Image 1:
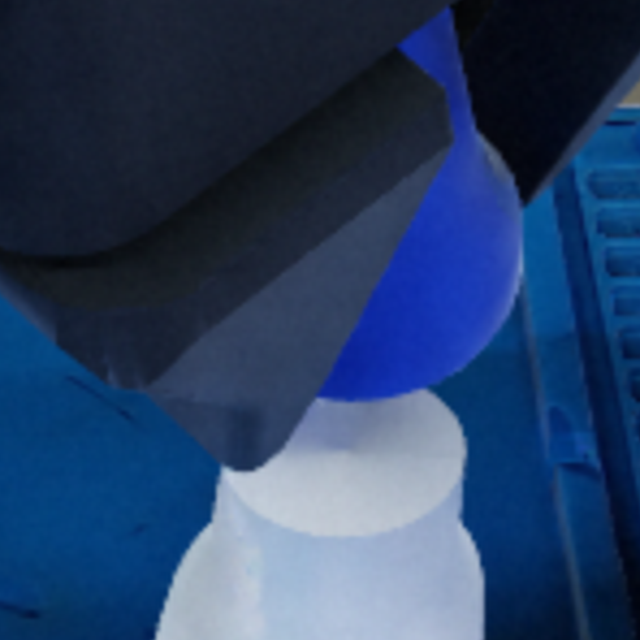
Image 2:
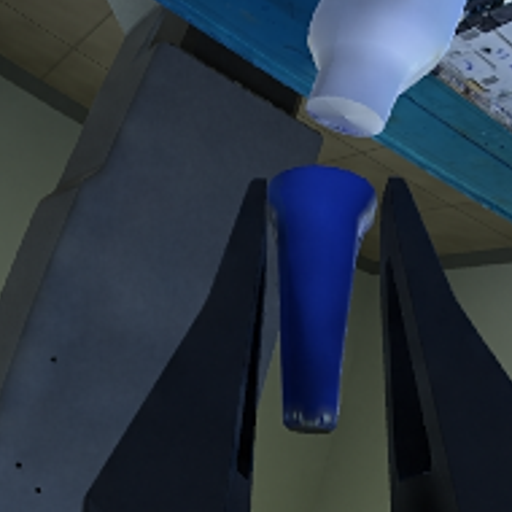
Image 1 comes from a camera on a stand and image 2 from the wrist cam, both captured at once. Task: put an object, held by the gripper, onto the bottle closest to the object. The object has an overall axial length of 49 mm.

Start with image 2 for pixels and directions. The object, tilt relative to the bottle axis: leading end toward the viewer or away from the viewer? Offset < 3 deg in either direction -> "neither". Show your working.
If it were straight, the object would be seen about 70° from end-on
It's seen about 60° from end-on
Its tail end leans 70 - 60 = 10° toward the viewer, so its leading end points away from the viewer
Final answer: away

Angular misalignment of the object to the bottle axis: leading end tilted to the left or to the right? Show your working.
Leading end at (322, 192)
30 mm back along its center line: (312, 329)
If it were straight, that would be at (283, 330)
The difference has a component of 27.6 px to the right
At about 5.33 px/mm, that's 27.6 / 5.33 = 5.2 mm
Its tail end leans asin(5.2 / 30) = 10° that way, so its leading end points to the left
Final answer: left

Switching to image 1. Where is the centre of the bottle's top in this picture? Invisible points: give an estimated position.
(346, 452)

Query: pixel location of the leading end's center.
(359, 270)

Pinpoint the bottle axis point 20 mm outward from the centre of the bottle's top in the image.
(353, 254)

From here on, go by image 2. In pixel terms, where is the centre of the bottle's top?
(345, 117)

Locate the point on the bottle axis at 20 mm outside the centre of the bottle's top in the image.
(321, 199)

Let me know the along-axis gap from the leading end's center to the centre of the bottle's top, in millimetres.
18.5

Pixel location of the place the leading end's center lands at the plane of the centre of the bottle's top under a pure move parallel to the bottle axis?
(343, 116)

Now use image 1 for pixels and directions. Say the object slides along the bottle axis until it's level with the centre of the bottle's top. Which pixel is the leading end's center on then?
(352, 452)

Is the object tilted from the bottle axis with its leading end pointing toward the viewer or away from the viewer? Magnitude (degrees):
14 deg away

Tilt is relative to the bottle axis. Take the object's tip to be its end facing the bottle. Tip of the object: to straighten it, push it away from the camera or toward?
Toward
